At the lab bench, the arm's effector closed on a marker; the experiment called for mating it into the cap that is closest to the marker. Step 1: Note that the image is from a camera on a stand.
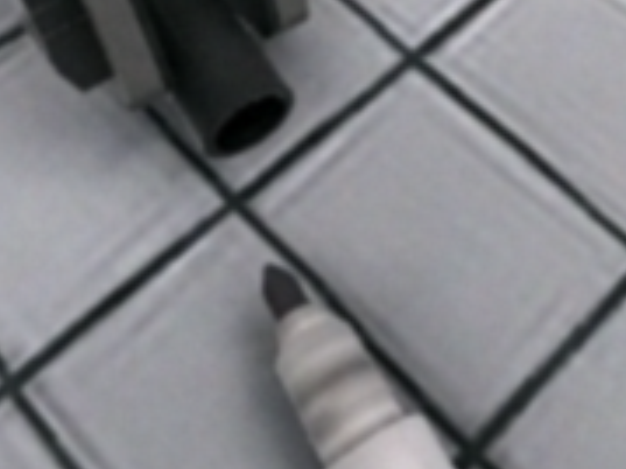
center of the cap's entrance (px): (250, 123)
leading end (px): (267, 265)
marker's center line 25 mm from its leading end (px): (365, 441)
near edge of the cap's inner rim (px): (241, 107)
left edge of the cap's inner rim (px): (216, 147)
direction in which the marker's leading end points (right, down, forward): [-0.50, -0.71, 0.50]
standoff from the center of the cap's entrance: 1.99 cm
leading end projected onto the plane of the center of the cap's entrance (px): (194, 151)
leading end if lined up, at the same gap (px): (325, 232)
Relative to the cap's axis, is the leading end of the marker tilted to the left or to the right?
right
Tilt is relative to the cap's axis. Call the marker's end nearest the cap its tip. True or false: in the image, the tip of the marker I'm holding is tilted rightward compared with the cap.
True
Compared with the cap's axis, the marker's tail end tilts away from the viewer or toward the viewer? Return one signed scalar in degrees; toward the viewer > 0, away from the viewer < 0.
0
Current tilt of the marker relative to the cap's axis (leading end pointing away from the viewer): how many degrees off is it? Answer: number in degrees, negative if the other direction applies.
0
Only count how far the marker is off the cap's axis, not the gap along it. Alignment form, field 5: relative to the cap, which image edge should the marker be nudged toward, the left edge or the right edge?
Right edge
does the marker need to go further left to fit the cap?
no
